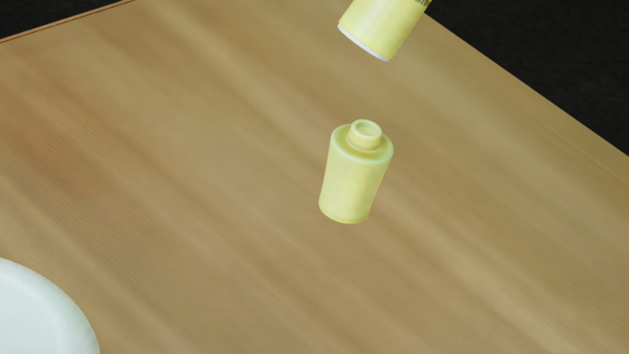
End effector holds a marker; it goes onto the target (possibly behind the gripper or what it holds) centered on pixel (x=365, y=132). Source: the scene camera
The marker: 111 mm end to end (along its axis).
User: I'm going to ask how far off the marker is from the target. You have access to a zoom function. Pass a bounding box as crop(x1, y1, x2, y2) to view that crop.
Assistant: crop(260, 0, 470, 210)
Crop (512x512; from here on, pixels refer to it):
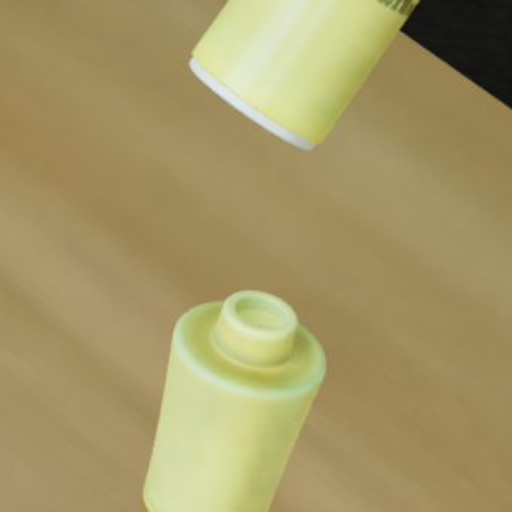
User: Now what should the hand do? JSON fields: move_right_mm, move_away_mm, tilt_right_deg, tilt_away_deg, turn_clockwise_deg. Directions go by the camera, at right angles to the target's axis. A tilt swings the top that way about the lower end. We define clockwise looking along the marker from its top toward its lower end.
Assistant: {"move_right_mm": 8.0, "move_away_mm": -5.6, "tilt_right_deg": -19, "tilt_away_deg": -24, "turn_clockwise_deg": 0}
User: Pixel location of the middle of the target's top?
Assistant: [258, 323]
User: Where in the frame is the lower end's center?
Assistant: [249, 107]
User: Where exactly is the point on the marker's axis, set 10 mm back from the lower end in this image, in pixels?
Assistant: [299, 37]
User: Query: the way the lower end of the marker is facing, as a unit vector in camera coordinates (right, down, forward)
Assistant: [-0.57, 0.80, 0.19]
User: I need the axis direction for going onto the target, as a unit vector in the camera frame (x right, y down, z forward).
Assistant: [-0.22, 0.78, 0.59]
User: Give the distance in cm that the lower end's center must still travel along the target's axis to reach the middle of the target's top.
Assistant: 2.49 cm
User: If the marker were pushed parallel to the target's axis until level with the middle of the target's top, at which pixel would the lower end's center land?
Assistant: [200, 279]
